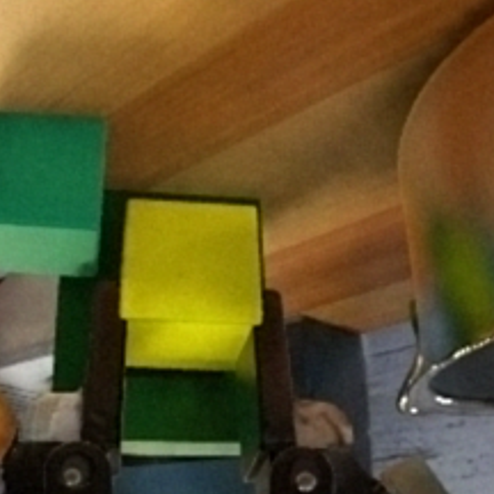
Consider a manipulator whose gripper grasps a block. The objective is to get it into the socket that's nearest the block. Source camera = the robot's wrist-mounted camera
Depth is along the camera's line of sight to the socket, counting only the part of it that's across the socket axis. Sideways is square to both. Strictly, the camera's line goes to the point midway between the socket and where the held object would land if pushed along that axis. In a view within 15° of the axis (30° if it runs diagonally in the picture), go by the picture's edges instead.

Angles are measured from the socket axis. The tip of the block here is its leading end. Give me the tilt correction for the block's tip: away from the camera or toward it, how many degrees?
Away from the camera, 4°

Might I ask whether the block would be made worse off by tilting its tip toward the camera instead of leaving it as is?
Yes

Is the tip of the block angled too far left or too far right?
Too far right

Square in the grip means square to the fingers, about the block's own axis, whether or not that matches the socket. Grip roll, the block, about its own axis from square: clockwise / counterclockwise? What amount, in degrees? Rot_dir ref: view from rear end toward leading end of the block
0°

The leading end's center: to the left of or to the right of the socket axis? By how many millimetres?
0.1 mm left

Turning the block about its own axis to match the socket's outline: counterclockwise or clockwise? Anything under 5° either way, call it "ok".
ok

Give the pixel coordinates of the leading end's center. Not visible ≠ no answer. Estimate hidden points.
x=179, y=314

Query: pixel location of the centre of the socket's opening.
x=177, y=320

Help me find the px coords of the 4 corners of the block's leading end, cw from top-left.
x=124, y=259, x=236, y=265, x=239, y=371, x=117, y=366

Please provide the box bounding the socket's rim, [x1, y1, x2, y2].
[116, 262, 237, 379]

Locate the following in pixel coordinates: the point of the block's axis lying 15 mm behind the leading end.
x=185, y=287

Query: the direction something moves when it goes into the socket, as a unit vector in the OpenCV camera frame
[-0.12, 0.48, 0.87]

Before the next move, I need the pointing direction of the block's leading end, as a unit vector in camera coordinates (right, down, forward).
[-0.07, 0.57, 0.82]

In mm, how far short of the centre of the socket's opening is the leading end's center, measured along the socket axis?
6.7 mm

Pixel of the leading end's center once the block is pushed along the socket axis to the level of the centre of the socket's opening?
x=176, y=322

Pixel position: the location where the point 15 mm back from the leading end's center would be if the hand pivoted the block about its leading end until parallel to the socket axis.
x=188, y=294
